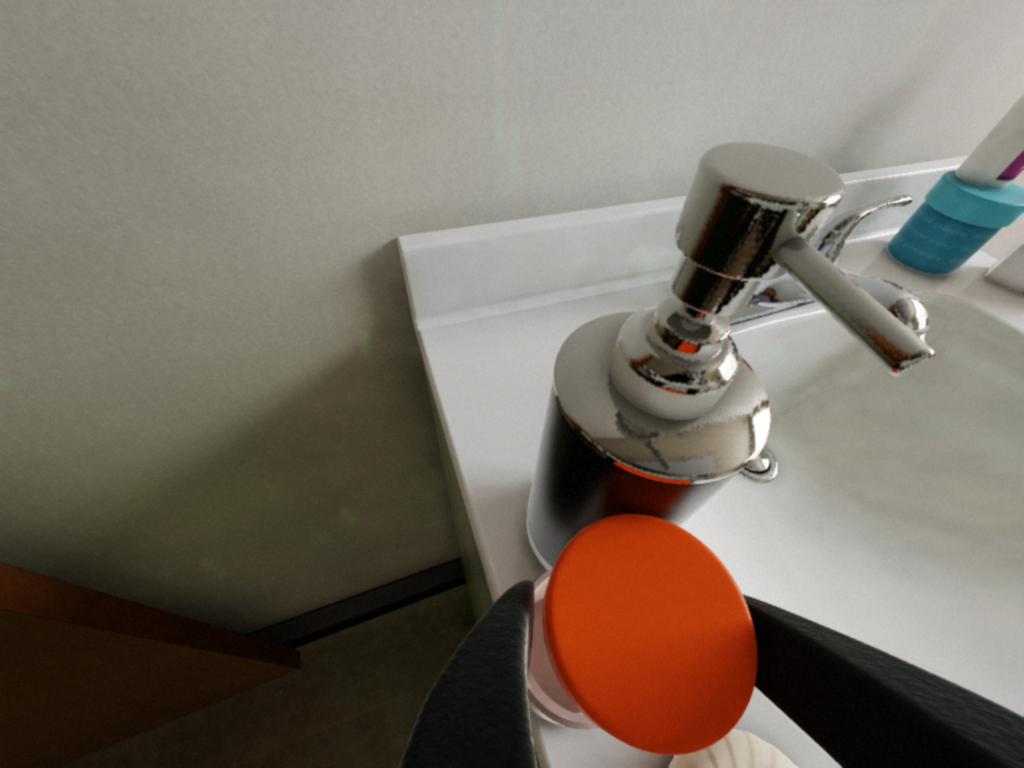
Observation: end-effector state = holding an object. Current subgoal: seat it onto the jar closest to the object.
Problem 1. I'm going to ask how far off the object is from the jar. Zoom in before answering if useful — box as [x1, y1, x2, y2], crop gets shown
[410, 398, 780, 768]
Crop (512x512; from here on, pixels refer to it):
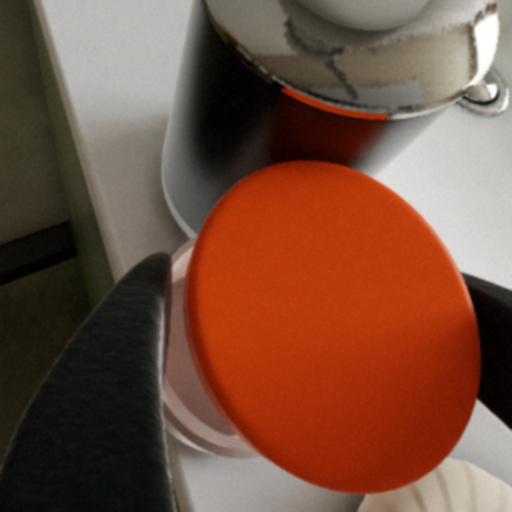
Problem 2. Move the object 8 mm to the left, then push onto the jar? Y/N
No. Swing the object's rear end 3 deg to the right and 3 deg toward the top of the picture, pivoting on its leading end. Then make that move, and guide it straight on.
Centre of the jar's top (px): (241, 327)
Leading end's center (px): (309, 310)
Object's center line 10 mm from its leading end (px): (321, 305)
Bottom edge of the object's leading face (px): (335, 480)
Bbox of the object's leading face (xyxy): [182, 181, 442, 480]
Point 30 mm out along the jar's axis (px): (265, 308)
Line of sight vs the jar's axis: 13 deg
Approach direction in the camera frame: [-0.05, 0.63, 0.78]
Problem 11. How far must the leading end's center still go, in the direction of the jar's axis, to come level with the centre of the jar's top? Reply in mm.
Hard to tell when looking along the axis: probably 30 to 49 mm. A side view would help.
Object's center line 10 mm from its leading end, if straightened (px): (323, 302)
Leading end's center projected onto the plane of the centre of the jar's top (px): (271, 332)
